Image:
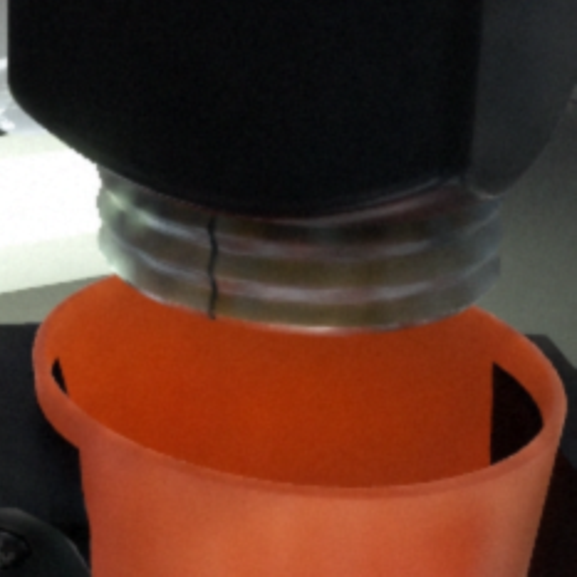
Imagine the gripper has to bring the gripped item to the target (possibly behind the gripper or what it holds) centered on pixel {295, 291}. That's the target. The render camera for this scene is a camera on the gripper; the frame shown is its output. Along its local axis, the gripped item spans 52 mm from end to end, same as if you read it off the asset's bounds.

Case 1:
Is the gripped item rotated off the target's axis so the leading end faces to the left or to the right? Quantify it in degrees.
right, 1 degree
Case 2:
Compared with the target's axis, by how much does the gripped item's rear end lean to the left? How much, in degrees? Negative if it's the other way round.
+1
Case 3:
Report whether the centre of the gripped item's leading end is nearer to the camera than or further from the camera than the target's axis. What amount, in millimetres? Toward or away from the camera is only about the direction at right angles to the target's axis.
nearer, 3.1 mm
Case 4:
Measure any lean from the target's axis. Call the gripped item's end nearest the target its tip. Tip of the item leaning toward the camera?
Yes
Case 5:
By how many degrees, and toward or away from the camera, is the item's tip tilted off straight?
2 degrees, toward the camera.
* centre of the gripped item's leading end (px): (291, 354)
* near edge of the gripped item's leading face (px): (285, 483)
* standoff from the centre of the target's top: 4.0 mm
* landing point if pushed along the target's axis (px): (294, 306)
